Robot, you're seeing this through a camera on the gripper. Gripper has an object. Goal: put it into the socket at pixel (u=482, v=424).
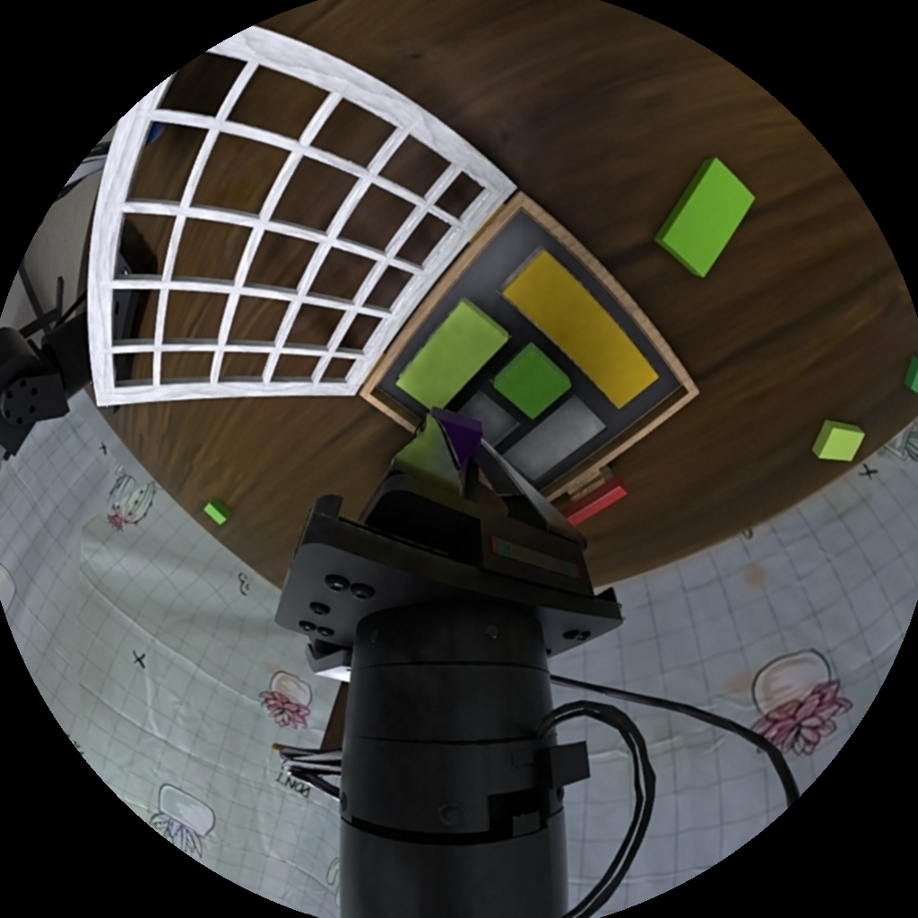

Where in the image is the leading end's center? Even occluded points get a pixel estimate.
(448, 433)
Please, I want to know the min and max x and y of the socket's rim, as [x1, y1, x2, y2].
[445, 389, 521, 454]
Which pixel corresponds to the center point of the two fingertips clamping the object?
(450, 440)
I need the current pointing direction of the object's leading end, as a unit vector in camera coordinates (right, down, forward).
[-0.02, -0.64, 0.77]
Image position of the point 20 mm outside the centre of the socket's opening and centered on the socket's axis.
(478, 445)
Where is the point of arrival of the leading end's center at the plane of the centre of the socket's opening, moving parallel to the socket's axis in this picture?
(452, 421)
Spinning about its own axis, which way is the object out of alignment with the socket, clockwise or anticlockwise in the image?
It's out anticlockwise.
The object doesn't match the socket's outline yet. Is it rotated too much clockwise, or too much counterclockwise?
It's rotated too much counterclockwise.
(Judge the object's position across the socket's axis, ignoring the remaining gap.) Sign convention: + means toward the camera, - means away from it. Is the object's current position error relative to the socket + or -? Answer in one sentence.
The error is -.
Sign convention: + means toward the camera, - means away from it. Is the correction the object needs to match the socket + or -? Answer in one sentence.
The correction is +.
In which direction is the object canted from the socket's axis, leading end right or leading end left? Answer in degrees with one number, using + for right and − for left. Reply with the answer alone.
-11
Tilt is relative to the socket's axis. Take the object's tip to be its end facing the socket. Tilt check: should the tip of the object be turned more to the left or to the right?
right
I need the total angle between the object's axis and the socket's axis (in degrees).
11
